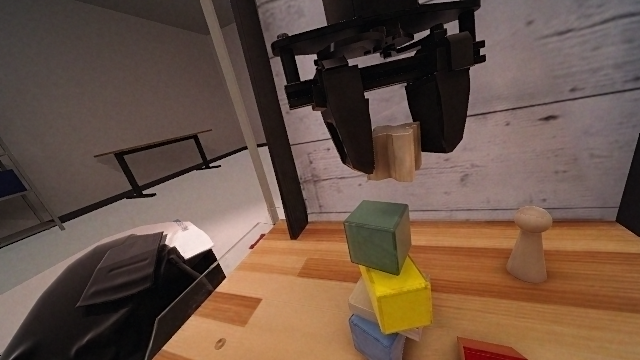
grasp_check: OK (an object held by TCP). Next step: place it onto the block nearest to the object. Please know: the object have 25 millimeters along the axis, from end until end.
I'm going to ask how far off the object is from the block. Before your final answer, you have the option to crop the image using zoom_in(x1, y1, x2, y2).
zoom_in(300, 70, 490, 260)
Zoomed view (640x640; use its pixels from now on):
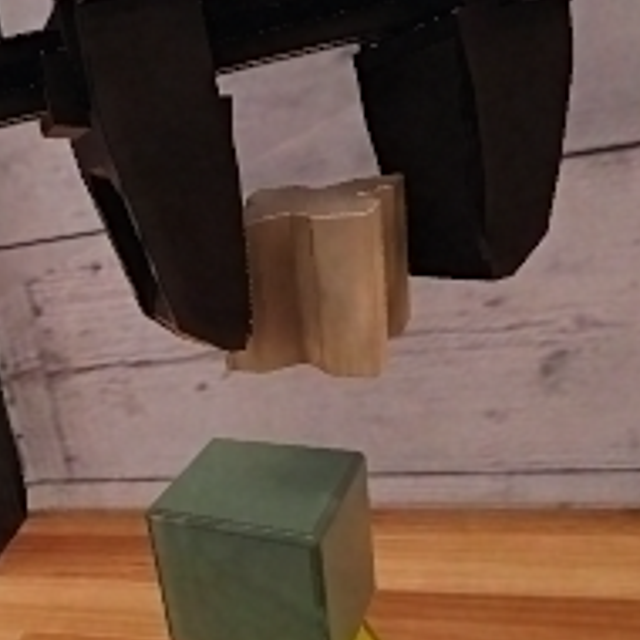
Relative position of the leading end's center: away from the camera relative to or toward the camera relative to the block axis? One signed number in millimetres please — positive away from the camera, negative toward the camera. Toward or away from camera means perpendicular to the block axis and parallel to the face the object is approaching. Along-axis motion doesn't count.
+10
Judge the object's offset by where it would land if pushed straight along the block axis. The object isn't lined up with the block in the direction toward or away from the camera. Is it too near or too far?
Too far
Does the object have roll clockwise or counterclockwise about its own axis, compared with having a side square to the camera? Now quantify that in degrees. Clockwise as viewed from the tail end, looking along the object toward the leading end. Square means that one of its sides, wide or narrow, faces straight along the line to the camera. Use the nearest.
clockwise, 18°
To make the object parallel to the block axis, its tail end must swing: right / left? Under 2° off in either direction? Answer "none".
none
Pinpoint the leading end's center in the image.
(319, 344)
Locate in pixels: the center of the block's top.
(255, 478)
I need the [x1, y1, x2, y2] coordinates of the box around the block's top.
[140, 434, 366, 540]
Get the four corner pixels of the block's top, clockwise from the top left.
(210, 434), (366, 447), (317, 540), (140, 511)
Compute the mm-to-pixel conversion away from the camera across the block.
2.9
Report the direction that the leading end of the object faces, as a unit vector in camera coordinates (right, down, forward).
[0.22, 0.91, 0.36]
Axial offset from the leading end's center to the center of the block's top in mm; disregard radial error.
19 mm
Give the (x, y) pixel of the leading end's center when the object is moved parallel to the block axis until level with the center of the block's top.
(329, 445)
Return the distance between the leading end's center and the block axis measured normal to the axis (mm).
16 mm
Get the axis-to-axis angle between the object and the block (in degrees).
2°
